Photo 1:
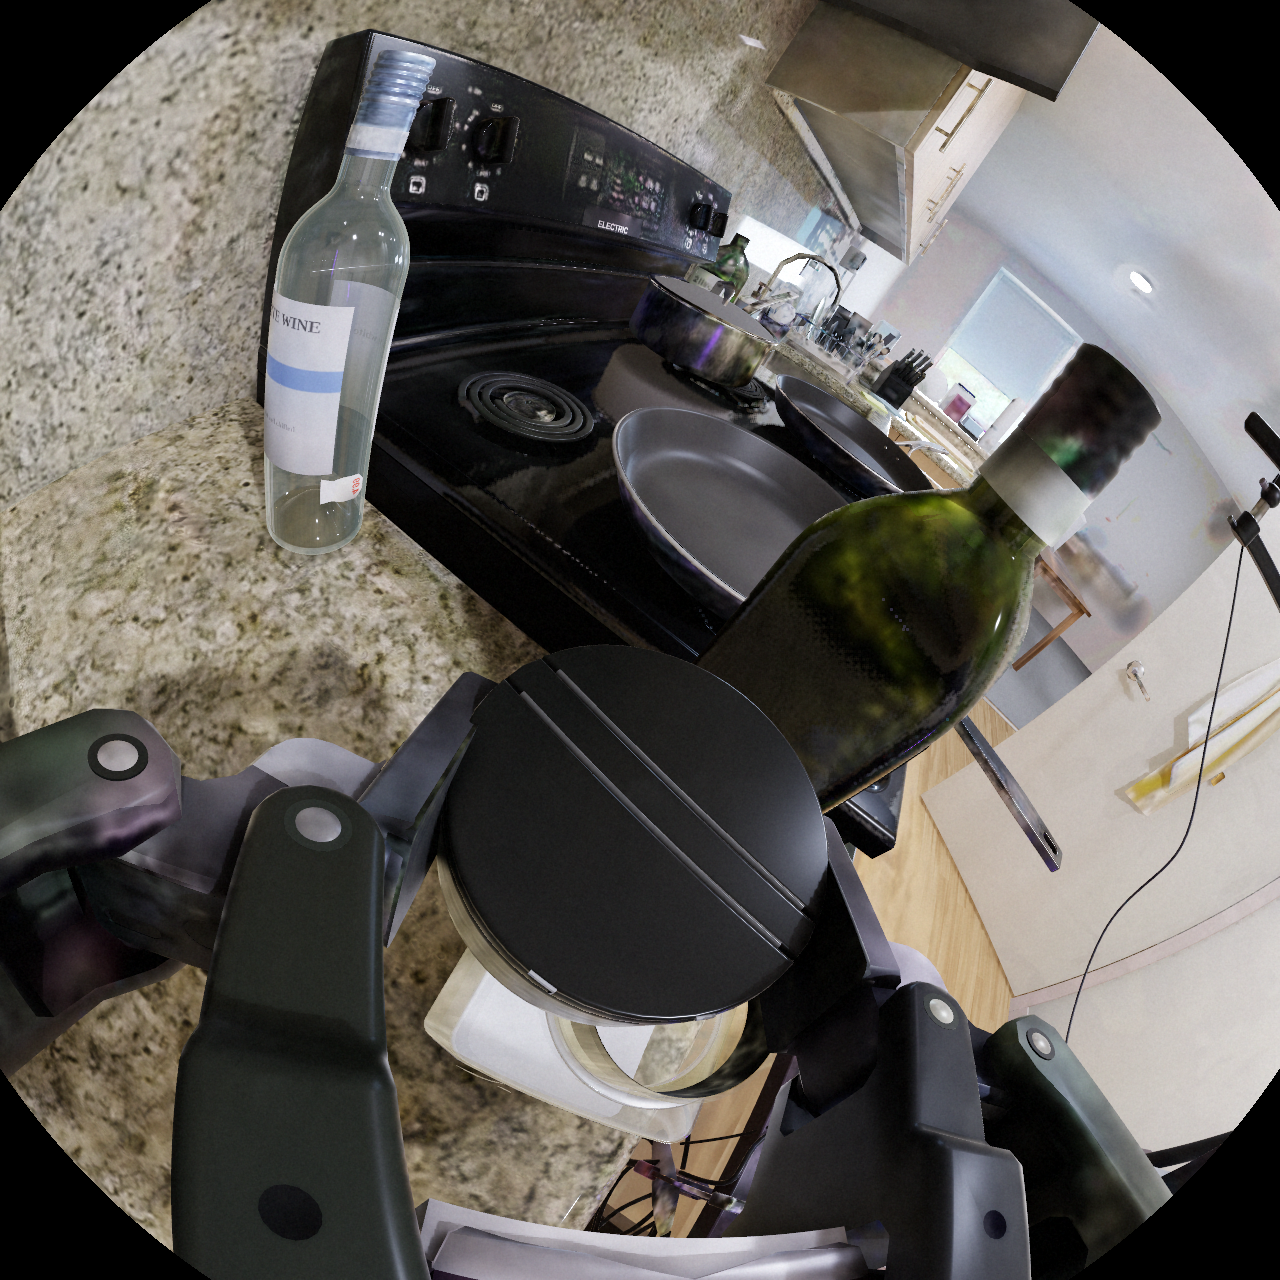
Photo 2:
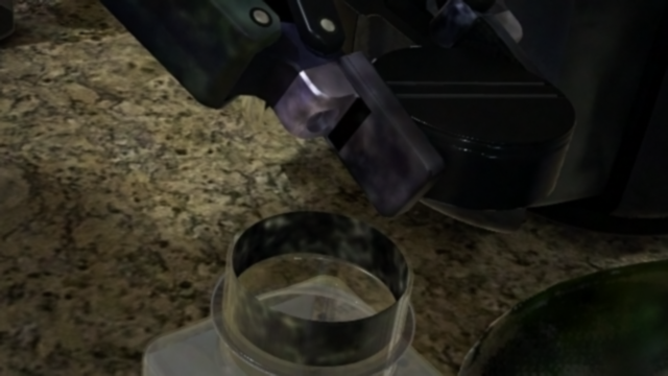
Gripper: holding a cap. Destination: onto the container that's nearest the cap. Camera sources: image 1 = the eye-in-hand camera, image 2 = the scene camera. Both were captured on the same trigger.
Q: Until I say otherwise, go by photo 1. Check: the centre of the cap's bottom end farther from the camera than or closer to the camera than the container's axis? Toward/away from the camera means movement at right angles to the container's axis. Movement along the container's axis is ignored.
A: Closer
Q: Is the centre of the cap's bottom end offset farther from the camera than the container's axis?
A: No
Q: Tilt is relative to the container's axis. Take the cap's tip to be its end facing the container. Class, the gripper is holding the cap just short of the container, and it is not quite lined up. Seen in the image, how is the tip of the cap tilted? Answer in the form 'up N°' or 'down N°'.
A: down 2.3°
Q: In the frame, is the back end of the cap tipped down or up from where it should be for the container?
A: up
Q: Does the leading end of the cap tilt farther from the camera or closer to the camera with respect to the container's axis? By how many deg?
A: Farther, 2.4°
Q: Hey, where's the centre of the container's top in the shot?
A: (697, 993)
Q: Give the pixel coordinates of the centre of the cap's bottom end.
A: (613, 854)
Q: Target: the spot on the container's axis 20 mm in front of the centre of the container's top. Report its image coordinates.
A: (752, 984)
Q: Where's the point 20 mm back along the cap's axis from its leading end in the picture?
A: (664, 806)
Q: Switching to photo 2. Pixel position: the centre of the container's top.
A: (320, 262)
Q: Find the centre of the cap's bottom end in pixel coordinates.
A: (455, 155)
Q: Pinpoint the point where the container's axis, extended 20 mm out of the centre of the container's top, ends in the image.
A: (329, 201)
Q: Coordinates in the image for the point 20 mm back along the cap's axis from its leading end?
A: (472, 89)
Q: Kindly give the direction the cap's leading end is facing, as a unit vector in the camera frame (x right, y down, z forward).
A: [-0.17, 0.84, 0.51]
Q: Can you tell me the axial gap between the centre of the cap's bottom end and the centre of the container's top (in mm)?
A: 28.1 mm
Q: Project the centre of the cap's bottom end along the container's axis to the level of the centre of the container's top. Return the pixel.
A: (436, 237)
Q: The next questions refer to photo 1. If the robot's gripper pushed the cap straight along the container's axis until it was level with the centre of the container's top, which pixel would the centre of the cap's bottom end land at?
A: (561, 891)
